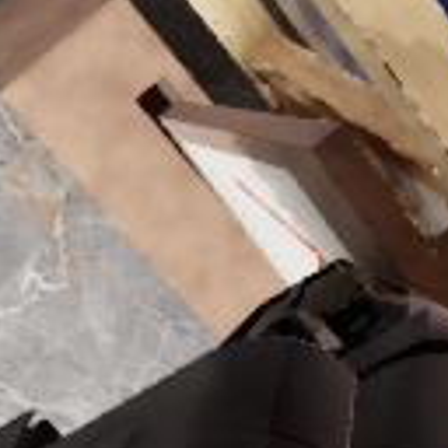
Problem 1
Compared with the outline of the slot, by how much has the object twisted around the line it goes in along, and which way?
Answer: Clockwise, 4°.
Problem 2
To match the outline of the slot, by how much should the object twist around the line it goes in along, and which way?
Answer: Anticlockwise, 4°.
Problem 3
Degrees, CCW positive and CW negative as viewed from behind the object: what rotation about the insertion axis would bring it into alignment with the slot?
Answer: 4°
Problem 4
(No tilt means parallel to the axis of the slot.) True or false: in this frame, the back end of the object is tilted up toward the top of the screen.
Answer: True
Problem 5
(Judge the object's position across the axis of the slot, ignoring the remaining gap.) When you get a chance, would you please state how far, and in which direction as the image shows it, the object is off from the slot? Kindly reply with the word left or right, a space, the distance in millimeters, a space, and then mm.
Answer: left 3.2 mm
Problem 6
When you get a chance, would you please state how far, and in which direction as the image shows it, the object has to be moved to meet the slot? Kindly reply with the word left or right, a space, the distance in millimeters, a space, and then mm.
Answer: right 3.2 mm
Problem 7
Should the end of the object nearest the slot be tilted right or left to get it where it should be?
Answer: left
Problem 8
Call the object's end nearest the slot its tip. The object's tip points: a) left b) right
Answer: b
